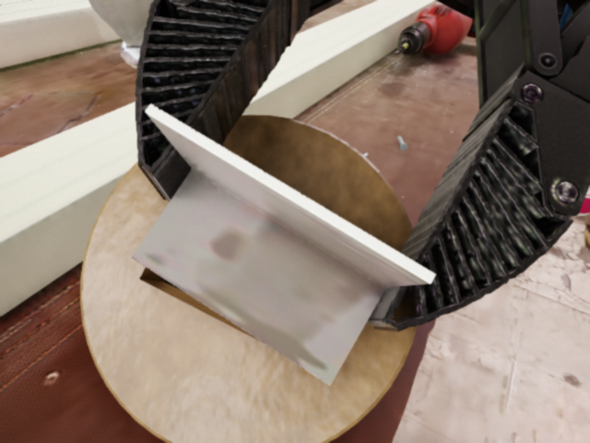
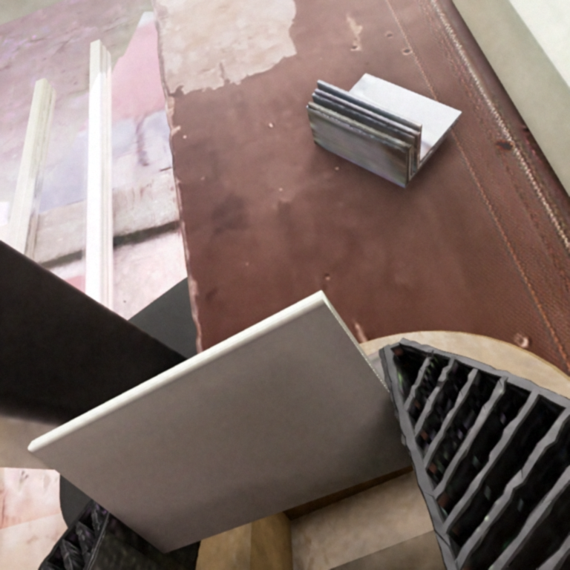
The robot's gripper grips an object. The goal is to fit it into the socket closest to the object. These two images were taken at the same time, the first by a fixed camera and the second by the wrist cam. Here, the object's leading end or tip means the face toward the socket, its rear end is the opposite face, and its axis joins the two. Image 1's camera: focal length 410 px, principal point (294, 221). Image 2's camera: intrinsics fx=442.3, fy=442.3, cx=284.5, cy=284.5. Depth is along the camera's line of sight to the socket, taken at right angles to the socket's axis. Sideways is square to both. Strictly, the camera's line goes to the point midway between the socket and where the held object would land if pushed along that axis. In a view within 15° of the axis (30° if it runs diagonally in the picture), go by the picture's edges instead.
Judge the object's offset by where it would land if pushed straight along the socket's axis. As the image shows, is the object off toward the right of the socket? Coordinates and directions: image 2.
No
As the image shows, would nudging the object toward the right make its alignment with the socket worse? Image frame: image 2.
No
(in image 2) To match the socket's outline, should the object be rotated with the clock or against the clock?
against
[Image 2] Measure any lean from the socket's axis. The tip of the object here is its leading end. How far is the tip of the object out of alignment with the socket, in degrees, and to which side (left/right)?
3 degrees, right
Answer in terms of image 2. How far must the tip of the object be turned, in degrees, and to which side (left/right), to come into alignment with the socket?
3 degrees, left
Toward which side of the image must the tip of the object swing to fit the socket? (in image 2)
Left
